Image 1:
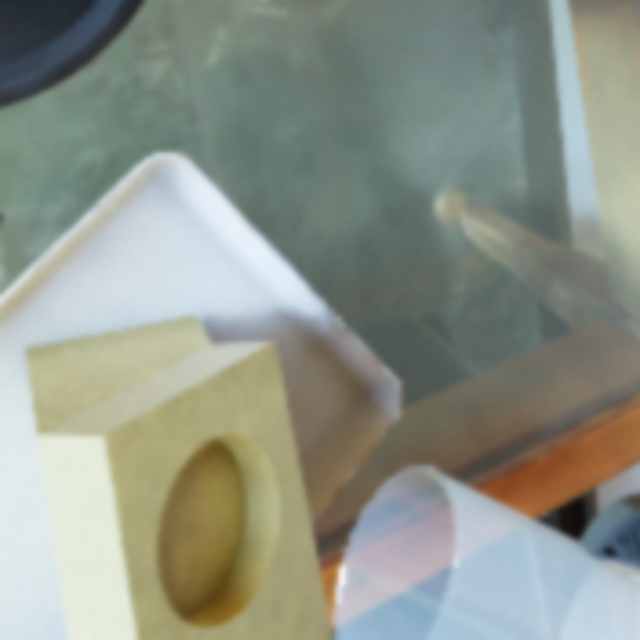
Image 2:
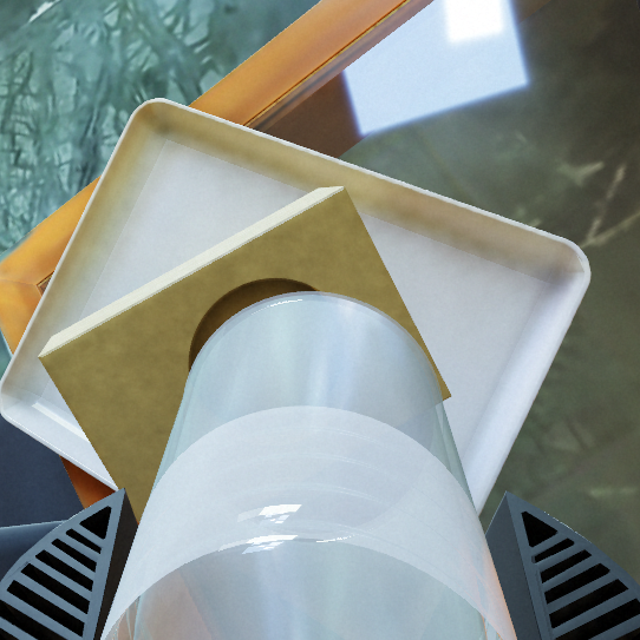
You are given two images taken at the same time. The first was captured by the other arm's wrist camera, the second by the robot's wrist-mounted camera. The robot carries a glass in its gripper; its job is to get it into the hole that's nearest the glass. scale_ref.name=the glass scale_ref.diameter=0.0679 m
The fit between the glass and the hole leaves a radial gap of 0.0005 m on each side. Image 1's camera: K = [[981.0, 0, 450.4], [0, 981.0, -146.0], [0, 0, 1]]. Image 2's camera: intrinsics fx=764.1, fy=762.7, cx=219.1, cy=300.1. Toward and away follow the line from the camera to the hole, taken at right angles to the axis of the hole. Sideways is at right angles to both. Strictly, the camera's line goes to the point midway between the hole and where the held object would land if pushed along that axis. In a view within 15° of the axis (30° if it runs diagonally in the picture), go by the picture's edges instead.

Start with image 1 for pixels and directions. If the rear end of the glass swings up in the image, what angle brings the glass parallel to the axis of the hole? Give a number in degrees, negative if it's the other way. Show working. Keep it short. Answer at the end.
Leading end at (399, 570)
50 mm back along its center line: (510, 623)
If it were straight, that would be at (512, 582)
The difference has a component of 41.5 px down in the image
At about 3.73 px/mm, that's 41.5 / 3.73 = 11.1 mm
Its rear end leans asin(11.1 / 50) = 13° that way, so its leading end points up in the image
=> 13
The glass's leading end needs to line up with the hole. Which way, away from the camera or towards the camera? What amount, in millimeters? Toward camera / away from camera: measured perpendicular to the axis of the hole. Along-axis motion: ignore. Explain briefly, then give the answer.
Image 1: leading end at (399, 570), hole at (222, 526)
Image 2: leading end at (310, 418), hole at (274, 363)
Let g be the gap along the axis, d the offset away from image 1's camera, and s the offset downward in image 1
s ≈ 8.9 mm
In image 1 it looks 65.9 mm out along the axis: 0.67 g + 0.74 d - 0.01 s = 65.9
In image 2 it looks -1.9 mm across the axis (right is positive): -0.65 d - 0.76 s = -1.9
Solving: g = 106.8 mm, d = -7.5 mm
=> away, 7.5 mm
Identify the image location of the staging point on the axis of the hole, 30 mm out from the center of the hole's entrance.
(271, 530)
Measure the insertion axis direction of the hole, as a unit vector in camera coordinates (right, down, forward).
[-0.80, 0.30, 0.52]
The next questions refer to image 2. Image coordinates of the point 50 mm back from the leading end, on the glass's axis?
(308, 492)
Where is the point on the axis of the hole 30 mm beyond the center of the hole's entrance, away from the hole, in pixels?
(288, 380)
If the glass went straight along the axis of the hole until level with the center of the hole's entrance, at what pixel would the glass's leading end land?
(252, 344)
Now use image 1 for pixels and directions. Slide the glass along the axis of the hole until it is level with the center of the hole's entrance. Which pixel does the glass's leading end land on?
(205, 550)
